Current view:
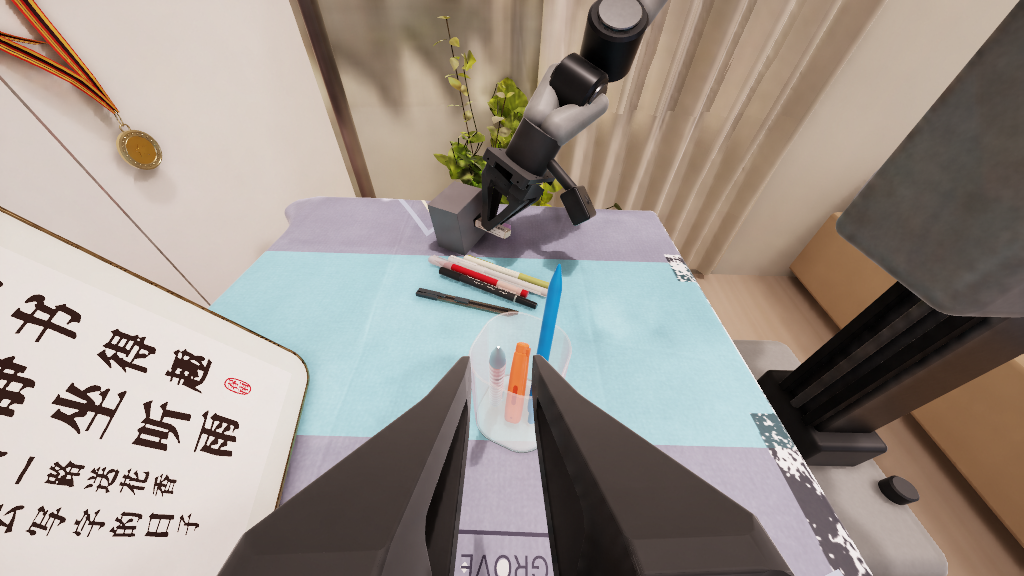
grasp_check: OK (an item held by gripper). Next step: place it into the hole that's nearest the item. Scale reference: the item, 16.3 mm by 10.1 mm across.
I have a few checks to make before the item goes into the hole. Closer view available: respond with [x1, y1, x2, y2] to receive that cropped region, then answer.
[440, 180, 540, 280]
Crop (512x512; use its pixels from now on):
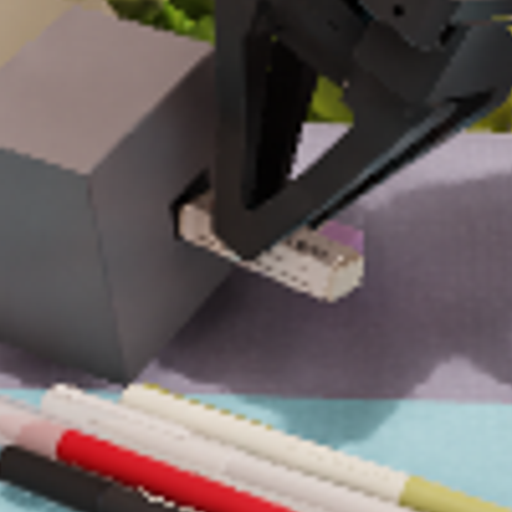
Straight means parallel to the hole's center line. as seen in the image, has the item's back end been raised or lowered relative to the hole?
it's been lowered.
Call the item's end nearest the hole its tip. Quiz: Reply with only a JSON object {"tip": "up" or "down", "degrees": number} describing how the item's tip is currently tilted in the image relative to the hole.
{"tip": "up", "degrees": 5}
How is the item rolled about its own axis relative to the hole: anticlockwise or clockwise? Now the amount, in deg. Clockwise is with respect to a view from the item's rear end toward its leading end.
Unclear from this view: somewhere between 41° clockwise and 0°. A closer look or another angle would help.
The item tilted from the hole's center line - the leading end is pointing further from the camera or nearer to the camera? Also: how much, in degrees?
Nearer, 1°
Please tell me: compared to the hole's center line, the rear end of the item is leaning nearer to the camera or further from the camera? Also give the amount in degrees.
Further, 1°
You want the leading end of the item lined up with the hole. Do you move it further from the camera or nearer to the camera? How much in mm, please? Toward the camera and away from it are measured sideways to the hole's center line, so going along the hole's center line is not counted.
Unclear from this view: somewhere between 5.0 mm nearer and 8.0 mm further. I'd look again from closer, or from another side.
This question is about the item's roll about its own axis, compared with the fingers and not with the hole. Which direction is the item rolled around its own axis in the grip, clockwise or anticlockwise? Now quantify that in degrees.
Hard to tell from this view: probably between 10° clockwise and 31° anticlockwise. I'd look again from closer, or from another side.
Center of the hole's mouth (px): (191, 204)
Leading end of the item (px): (194, 211)
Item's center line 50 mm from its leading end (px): (346, 277)
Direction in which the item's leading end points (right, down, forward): [-0.86, -0.42, 0.29]
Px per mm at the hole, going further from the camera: 1.7
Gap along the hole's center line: 1.5 mm
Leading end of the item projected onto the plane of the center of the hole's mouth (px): (190, 209)
